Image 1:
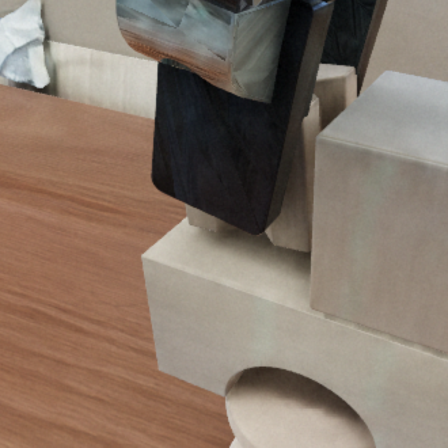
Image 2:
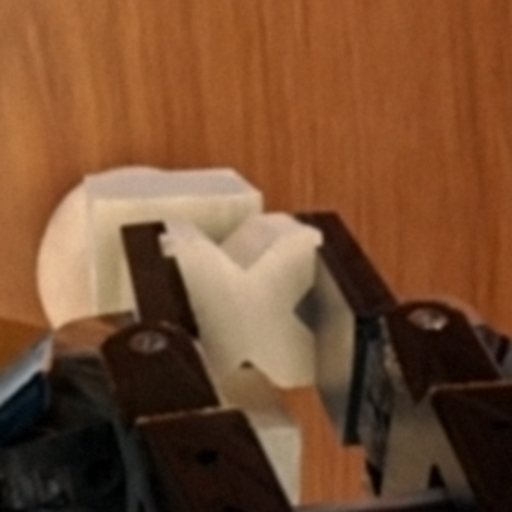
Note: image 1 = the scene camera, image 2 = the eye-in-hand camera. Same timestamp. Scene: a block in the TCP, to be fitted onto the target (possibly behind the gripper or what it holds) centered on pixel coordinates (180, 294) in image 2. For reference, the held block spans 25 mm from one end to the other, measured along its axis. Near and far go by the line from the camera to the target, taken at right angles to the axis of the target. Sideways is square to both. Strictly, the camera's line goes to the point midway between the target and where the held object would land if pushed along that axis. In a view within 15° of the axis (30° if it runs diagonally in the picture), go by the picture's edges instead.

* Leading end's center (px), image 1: (277, 206)
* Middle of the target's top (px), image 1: (269, 236)
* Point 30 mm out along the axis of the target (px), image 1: (268, 78)
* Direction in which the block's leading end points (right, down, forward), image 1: [0.01, 0.86, 0.51]
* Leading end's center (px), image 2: (218, 286)
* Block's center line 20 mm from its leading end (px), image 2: (240, 309)
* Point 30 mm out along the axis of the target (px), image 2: (204, 350)
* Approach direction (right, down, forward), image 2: [0.01, -0.09, 1.00]
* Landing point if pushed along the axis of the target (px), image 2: (216, 283)
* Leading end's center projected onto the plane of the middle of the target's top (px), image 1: (277, 216)
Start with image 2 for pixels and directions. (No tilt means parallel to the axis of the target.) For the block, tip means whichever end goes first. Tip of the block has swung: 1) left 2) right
1
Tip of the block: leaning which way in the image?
Left
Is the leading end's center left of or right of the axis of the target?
Right
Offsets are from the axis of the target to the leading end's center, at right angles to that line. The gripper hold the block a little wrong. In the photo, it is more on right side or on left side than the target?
Right side
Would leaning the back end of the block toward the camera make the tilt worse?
Yes
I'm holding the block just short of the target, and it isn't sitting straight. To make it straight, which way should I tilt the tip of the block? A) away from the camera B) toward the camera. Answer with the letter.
B
